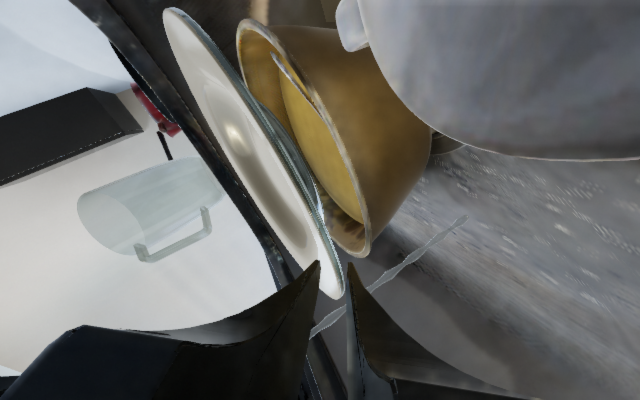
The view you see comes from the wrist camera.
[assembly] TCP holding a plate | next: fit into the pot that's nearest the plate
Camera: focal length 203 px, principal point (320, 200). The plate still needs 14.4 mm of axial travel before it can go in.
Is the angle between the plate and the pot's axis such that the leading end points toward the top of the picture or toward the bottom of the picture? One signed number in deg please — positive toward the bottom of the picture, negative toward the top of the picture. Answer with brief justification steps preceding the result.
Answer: Leading end at (283, 169)
20 mm back along its center line: (263, 179)
If it were straight, that would be at (263, 179)
The difference has a component of 0.4 px toward the bottom of the picture
At about 1.19 px/mm, that's 0.4 / 1.19 = 0.3 mm
Its rear end leans asin(0.3 / 20) = 1° that way, so its leading end points toward the top of the picture
Final answer: -1

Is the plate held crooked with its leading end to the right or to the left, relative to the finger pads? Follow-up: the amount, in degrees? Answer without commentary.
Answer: 46° right

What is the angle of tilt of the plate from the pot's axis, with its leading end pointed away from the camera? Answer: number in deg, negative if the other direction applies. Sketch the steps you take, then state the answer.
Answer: If it were straight, the plate would be seen about 82° from end-on
It's seen about 75° from end-on
Its rear end leans 82 - 75 = 7° nearer to the camera, so its leading end points further from the camera
Final answer: +7

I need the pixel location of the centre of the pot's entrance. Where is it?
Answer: (297, 161)

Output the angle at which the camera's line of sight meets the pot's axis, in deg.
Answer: 78

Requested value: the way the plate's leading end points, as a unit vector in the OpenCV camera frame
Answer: [0.79, -0.52, 0.33]

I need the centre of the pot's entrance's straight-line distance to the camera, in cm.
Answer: 19.0 cm

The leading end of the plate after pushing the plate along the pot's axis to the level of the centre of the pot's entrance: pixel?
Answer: (297, 161)

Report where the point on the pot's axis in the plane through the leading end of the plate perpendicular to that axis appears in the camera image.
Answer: (283, 169)

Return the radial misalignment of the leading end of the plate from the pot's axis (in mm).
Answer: 2.5
